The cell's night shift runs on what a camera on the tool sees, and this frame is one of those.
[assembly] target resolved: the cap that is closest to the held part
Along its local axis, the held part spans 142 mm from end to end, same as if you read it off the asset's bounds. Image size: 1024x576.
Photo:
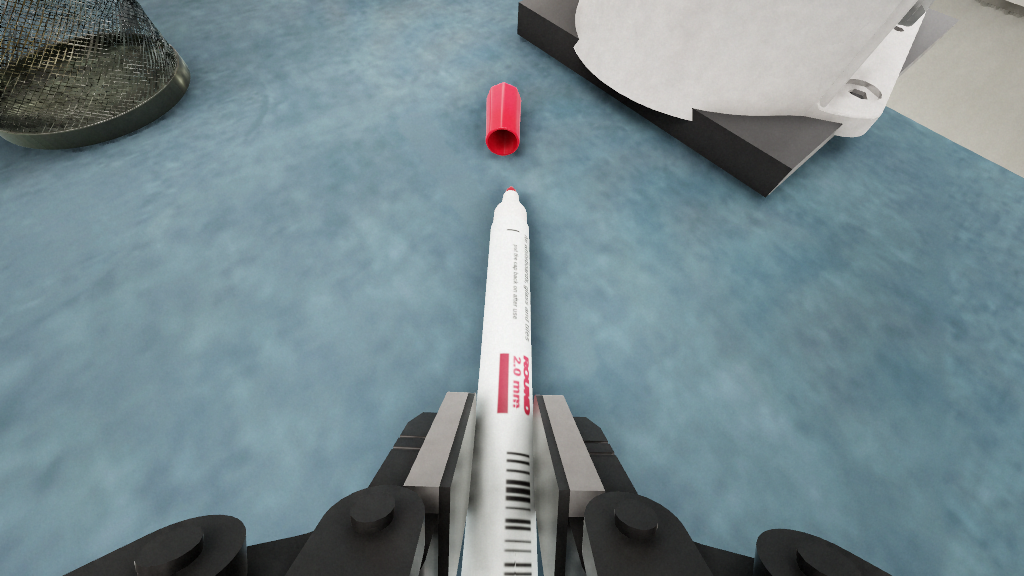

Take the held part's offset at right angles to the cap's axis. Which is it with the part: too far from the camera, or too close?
Too far from the camera, 3.3 mm.
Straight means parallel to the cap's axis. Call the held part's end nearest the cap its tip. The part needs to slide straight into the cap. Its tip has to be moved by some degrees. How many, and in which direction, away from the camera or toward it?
9.4 degrees, toward the camera.
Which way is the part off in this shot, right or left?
It's off to the right.
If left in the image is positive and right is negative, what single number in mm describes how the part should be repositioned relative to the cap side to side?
+4.2 mm
